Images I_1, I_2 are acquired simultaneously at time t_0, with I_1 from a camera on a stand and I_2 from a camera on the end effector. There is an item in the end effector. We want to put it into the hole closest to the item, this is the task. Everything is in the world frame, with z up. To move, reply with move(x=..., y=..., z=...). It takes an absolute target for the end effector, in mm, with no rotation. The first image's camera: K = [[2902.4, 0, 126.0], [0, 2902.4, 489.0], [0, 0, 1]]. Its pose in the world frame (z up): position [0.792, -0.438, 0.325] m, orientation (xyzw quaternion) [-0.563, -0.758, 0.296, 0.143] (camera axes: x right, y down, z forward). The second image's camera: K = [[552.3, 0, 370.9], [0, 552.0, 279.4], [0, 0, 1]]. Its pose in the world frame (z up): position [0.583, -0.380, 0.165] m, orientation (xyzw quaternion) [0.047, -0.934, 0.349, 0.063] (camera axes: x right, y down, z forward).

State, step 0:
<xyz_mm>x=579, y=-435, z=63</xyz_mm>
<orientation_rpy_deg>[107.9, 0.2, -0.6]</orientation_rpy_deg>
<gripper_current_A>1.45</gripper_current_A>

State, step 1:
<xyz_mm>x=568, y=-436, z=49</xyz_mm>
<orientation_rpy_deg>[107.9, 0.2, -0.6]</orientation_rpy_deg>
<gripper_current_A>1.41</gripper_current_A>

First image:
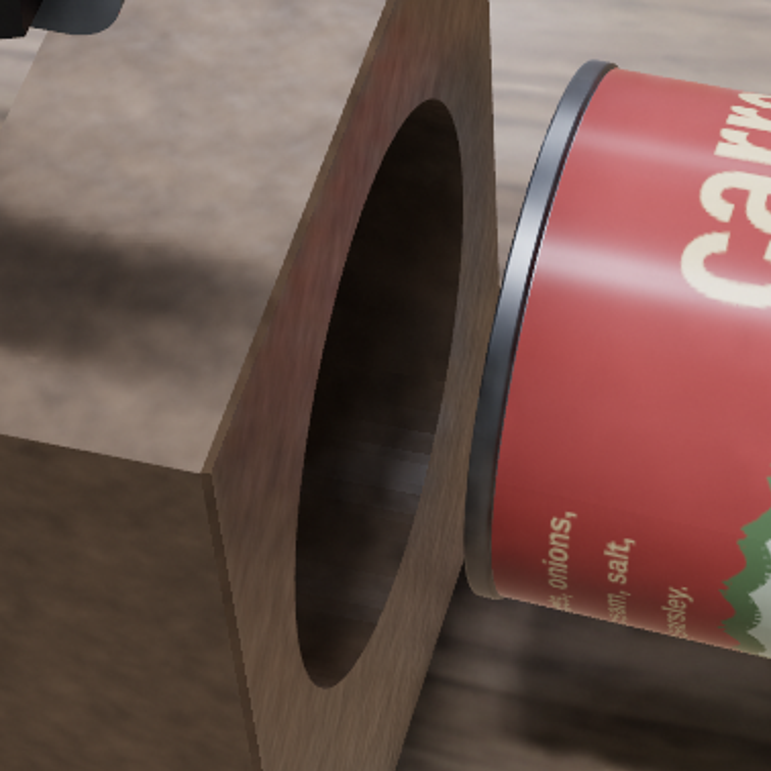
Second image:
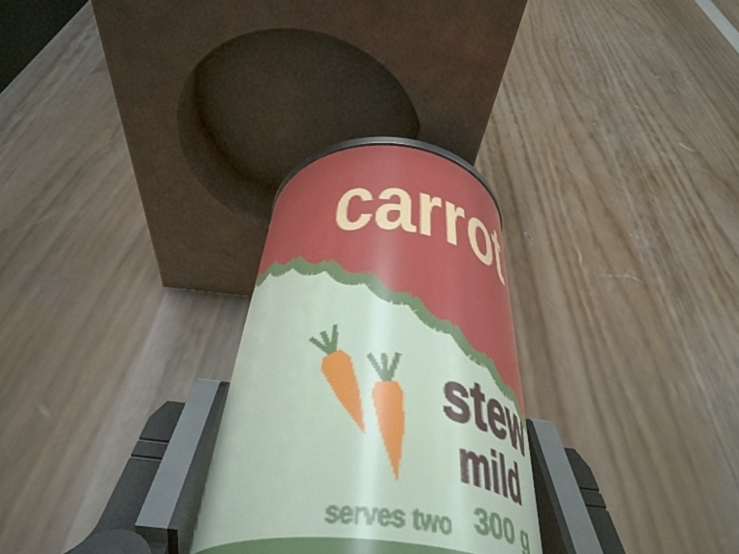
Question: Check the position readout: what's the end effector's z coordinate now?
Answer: 49

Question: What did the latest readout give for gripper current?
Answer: 1.41 A

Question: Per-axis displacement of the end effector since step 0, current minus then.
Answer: x=-11, y=-1, z=-14

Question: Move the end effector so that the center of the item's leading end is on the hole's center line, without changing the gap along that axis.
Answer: move(x=595, y=-436, z=65)
